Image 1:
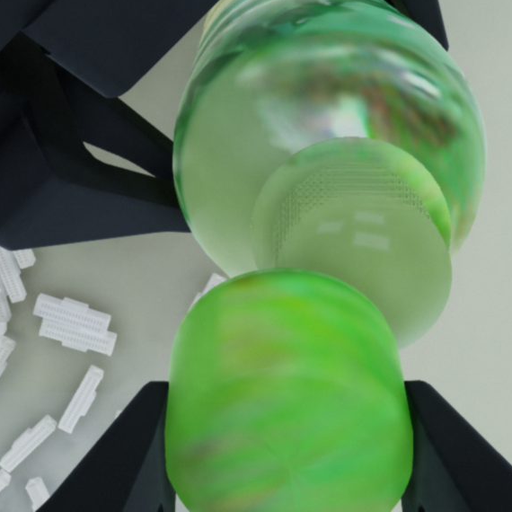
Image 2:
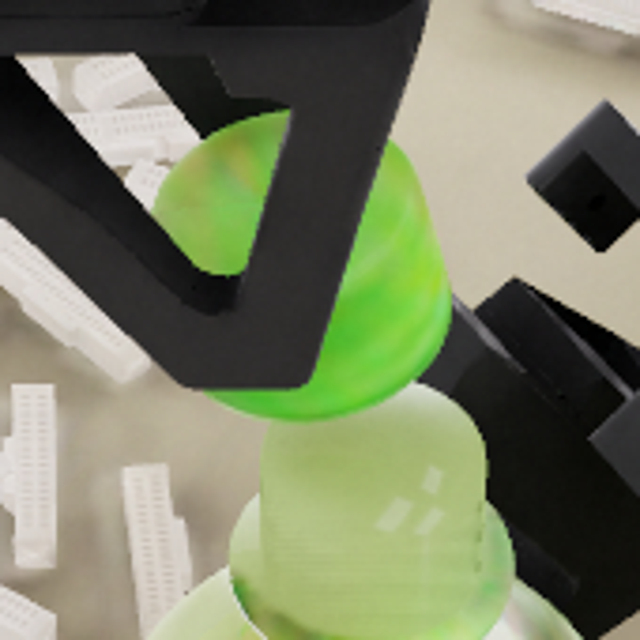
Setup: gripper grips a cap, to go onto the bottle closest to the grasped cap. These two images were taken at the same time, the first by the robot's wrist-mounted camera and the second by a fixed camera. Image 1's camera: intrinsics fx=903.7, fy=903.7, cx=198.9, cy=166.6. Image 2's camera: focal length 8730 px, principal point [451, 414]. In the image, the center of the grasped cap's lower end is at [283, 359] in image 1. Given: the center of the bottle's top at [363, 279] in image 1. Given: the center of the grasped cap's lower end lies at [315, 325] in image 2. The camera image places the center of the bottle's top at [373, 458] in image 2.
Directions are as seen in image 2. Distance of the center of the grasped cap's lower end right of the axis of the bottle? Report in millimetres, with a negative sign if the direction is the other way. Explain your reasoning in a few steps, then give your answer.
Leading end at [315, 325], bottle at [373, 458]
Gap along the axis ≈ 7.2 mm
Pushed straight on, it lands at [314, 370]
Its miss has a component of 62.8 px left
Scale that way ≈ 9.32 px/mm
Offset = 62.8 / 9.32 = 6.7 mm
Answer: -6.7
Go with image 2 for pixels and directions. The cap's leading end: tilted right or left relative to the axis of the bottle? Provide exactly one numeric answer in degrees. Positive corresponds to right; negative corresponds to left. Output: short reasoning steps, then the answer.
Leading end at [315, 325]
10 mm back along its center line: [299, 259]
If it were straight, that would be at [318, 261]
The difference has a component of 18.7 px left
At about 9.4 px/mm, that's 18.7 / 9.4 = 2.0 mm
Its tail end leans asin(2.0 / 10) = 12° that way, so its leading end points right
Answer: +12
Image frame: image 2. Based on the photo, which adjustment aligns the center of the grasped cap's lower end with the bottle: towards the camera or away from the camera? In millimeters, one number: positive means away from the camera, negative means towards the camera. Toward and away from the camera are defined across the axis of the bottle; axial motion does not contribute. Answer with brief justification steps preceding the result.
Image 2: leading end at [315, 325], bottle at [373, 458]
Image 1: leading end at [283, 359], bottle at [363, 279]
Let g be the gap along the axis, d the offset away from image 2's camera, and s the offset to the right in image 2
s ≈ -6.7 mm
In image 2 it looks 14.0 mm out along the axis: 0.67 g + 0.74 d = 14.0
In image 1 it looks -13.1 mm across the axis (right is positive): -0.99 d + 0.13 s = -13.1
Solving: g = 7.3 mm, d = 12.4 mm
Answer: -12.4
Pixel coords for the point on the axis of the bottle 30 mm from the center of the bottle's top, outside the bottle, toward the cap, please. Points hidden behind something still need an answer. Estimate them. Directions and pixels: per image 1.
[395, 391]
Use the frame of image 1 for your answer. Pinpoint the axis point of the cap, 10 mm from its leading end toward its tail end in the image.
[285, 411]
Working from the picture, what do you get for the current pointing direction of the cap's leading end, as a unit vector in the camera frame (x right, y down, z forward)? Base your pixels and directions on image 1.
[0.05, -0.46, 0.88]
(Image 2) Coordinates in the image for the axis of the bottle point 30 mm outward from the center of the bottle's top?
[381, 265]
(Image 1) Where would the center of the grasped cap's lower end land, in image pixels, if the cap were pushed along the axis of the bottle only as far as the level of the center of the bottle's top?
[281, 334]
